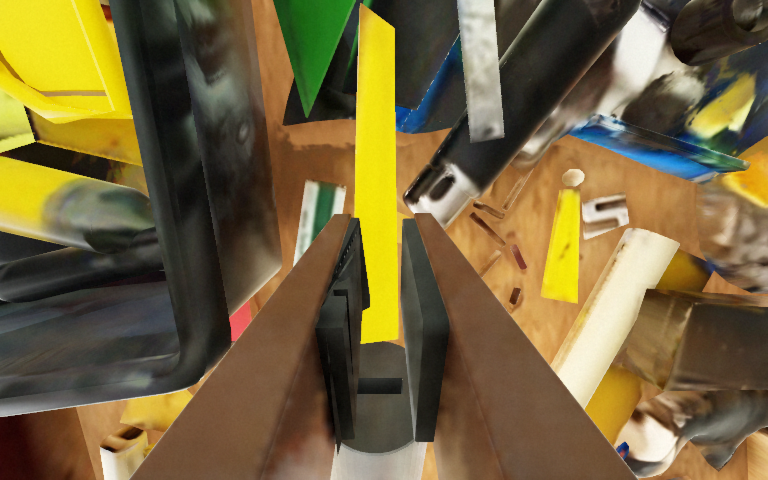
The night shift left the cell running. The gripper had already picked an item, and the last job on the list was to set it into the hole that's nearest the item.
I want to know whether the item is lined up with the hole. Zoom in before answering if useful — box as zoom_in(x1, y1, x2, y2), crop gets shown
zoom_in(260, 190, 510, 440)
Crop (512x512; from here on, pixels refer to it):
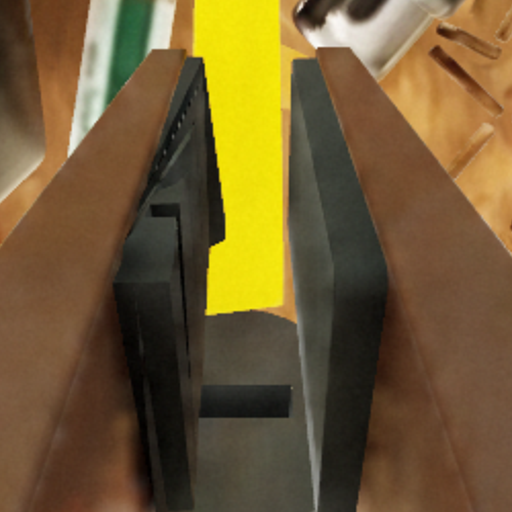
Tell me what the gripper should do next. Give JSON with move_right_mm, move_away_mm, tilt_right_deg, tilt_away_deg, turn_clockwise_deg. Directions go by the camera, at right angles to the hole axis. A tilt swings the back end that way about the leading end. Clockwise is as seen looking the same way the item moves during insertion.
{"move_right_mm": 0.4, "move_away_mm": -4.3, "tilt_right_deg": 0, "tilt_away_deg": -1, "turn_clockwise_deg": 10}
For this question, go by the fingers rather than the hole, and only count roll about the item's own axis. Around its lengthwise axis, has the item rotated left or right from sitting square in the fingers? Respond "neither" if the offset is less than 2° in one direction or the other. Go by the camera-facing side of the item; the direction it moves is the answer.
right
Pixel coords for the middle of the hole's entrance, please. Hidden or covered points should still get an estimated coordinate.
(238, 400)
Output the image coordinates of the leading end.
(236, 305)
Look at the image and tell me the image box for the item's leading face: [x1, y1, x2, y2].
[189, 293, 283, 317]
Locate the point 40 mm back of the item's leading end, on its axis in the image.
(237, 78)
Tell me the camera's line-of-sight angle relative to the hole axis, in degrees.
33.5°
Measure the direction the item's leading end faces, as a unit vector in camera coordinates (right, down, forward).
[-0.02, 0.90, 0.43]
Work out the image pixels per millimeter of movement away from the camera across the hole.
5.7
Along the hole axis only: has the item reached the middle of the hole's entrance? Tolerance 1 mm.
no
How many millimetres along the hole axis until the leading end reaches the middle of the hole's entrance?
18 mm
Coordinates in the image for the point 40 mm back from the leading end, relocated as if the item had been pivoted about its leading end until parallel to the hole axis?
(236, 79)
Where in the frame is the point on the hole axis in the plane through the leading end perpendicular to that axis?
(238, 327)
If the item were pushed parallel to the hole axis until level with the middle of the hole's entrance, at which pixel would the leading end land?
(236, 377)
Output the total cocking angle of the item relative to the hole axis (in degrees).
0.6°
